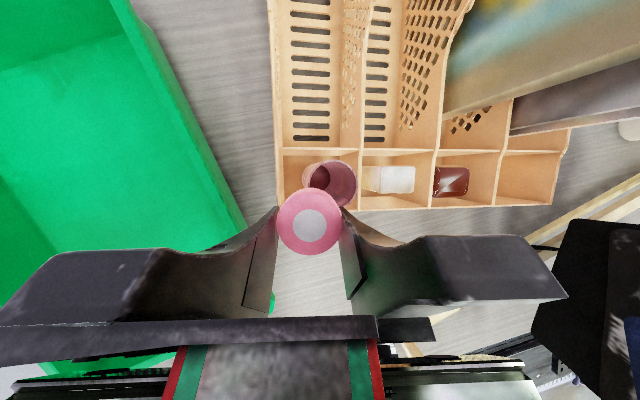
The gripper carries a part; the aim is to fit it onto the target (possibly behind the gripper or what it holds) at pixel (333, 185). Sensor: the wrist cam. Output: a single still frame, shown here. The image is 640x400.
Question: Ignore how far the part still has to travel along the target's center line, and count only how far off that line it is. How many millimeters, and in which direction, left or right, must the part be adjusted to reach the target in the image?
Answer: 19.2 mm, right

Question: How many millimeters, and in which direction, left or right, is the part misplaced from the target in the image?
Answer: 19.2 mm, left

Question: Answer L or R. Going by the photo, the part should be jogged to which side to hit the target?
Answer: R

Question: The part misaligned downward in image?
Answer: Yes

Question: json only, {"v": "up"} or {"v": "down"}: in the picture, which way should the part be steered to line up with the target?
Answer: {"v": "up"}

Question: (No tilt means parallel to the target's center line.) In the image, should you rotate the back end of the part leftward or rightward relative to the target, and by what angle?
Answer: Rightward, 6°

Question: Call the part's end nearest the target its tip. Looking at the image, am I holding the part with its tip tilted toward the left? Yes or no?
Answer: No
